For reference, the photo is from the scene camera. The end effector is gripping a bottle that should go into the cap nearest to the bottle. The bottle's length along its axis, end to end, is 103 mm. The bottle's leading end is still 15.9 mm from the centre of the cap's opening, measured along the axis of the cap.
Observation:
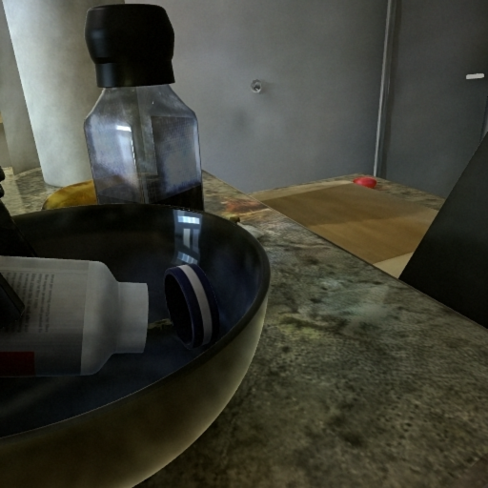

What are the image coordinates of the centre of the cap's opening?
(177, 309)
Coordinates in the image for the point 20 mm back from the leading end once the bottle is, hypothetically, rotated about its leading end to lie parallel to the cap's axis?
(99, 331)
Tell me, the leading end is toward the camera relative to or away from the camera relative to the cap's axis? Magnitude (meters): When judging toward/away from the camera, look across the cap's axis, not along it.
away, 0.002 m
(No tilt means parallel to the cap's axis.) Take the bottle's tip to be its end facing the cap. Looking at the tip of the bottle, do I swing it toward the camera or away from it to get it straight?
Away
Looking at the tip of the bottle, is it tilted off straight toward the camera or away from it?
Toward
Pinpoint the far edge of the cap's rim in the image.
(169, 311)
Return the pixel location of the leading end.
(143, 317)
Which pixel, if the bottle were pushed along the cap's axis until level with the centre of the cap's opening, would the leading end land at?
(176, 307)
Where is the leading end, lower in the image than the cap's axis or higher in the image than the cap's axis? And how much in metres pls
higher, 0.001 m
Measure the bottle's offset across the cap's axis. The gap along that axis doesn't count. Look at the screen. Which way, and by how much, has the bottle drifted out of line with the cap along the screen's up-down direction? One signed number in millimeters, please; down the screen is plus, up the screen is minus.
-1 mm
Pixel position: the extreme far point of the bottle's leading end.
(140, 319)
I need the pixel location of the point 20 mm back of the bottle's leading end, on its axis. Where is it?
(98, 316)
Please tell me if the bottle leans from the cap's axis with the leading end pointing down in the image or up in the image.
down
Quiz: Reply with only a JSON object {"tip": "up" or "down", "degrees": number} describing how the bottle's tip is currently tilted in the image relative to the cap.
{"tip": "down", "degrees": 18}
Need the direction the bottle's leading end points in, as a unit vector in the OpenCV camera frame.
[0.94, 0.07, 0.32]
